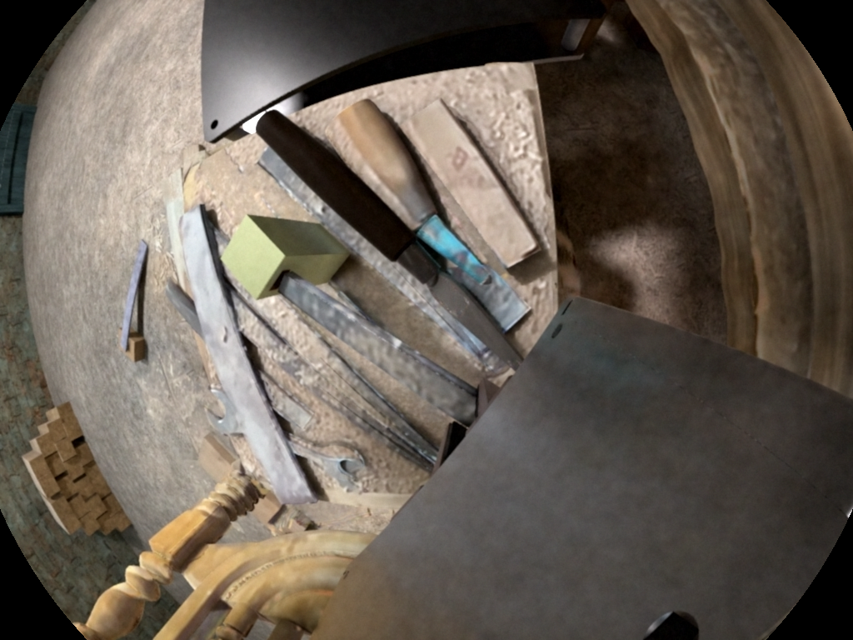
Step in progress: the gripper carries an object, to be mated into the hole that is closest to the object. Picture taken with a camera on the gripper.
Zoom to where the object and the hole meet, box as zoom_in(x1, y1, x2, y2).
zoom_in(240, 240, 340, 340)
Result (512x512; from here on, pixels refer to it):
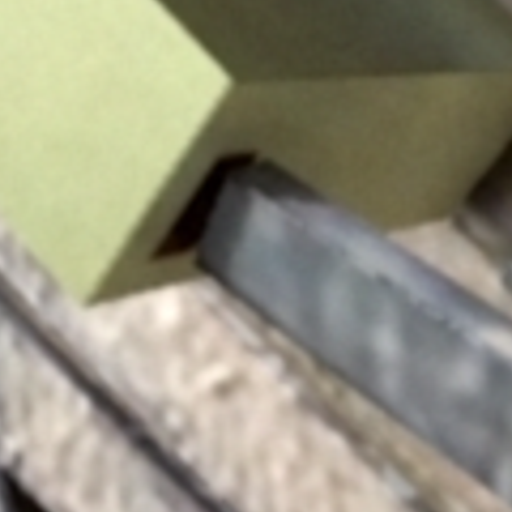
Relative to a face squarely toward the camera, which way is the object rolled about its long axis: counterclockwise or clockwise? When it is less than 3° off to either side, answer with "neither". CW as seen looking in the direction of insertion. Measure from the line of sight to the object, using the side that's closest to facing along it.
counterclockwise
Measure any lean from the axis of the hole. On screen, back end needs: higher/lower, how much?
Lower, 10°
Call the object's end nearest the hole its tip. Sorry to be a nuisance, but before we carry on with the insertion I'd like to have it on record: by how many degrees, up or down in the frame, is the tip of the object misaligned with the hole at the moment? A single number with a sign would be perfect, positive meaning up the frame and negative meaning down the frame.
-10°
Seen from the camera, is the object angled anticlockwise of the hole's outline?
Yes
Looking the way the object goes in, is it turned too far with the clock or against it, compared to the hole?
Against it
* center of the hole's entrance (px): (204, 205)
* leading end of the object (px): (225, 208)
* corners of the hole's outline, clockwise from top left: (217, 157), (260, 151), (192, 250), (148, 260)
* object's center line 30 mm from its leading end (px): (421, 345)
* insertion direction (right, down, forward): [-0.72, -0.69, -0.03]
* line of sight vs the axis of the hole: 68°
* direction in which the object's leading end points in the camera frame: [-0.84, -0.54, 0.05]
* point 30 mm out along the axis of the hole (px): (375, 384)
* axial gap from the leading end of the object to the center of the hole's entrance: 2.3 mm
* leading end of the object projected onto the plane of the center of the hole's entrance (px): (212, 194)
